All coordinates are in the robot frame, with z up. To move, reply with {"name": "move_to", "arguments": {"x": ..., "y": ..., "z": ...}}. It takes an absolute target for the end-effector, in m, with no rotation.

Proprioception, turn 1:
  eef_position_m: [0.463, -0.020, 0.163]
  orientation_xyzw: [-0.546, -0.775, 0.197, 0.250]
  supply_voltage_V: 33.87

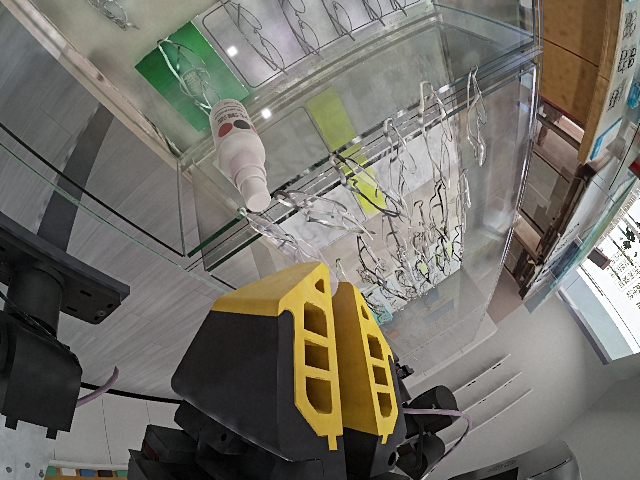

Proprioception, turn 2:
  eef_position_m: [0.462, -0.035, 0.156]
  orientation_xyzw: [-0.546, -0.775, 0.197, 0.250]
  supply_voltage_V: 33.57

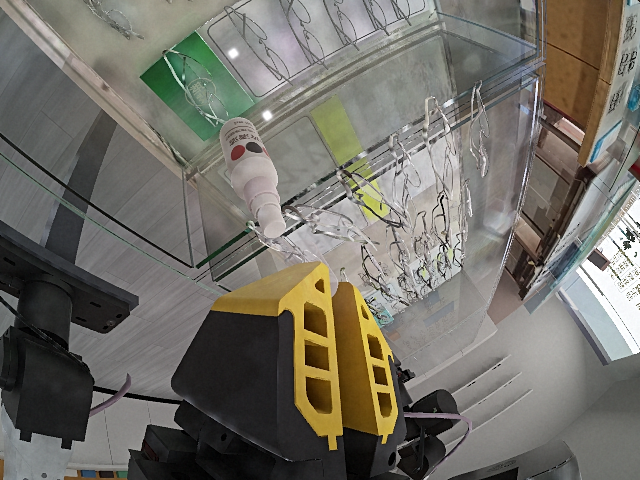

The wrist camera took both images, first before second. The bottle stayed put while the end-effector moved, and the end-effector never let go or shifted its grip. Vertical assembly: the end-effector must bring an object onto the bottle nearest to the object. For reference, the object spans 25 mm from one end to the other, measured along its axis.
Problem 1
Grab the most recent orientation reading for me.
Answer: [-0.546, -0.775, 0.197, 0.250]

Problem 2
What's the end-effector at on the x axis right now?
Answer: 0.462

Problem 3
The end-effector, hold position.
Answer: {"name": "move_to", "arguments": {"x": 0.462, "y": -0.035, "z": 0.156}}

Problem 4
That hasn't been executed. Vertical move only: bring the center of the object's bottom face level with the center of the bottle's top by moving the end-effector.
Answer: {"name": "move_to", "arguments": {"x": 0.462, "y": -0.035, "z": 0.133}}

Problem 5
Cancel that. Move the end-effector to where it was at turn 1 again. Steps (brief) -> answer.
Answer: Now at [0.462, -0.035, 0.156]
Move by [0.001, 0.015, 0.007]
x: 0.462 + 0.001 = 0.463
y: -0.035 + 0.015 = -0.020
z: 0.156 + 0.007 = 0.163
Final answer: {"name": "move_to", "arguments": {"x": 0.463, "y": -0.020, "z": 0.163}}
